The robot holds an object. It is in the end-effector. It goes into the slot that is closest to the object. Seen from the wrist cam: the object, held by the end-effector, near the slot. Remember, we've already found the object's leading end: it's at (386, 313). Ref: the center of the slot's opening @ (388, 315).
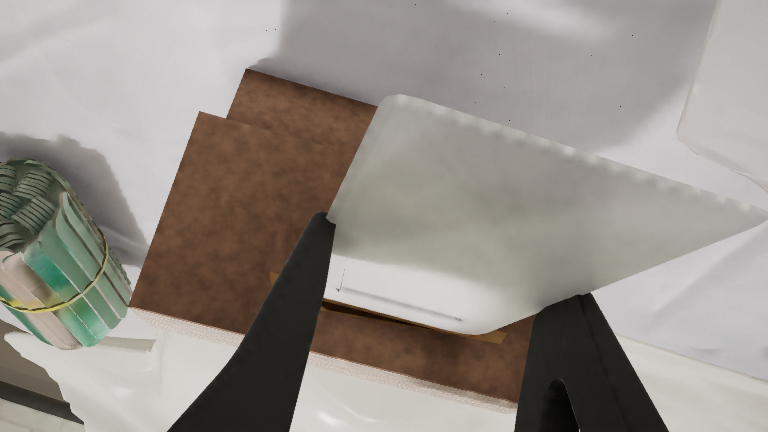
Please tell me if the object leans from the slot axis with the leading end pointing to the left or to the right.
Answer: left
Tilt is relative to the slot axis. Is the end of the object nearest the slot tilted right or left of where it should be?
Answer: left
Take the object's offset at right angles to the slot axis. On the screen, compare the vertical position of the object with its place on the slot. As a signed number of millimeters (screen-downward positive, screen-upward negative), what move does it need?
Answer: -0.9 mm
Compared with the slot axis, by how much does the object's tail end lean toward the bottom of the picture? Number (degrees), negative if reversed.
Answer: -1
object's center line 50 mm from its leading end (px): (465, 255)
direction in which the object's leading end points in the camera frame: [-0.24, 0.32, 0.92]
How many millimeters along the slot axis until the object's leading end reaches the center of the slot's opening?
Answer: Hard to tell when looking along the axis: about 0 to 14 mm. A side view would help.
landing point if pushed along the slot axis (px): (380, 318)
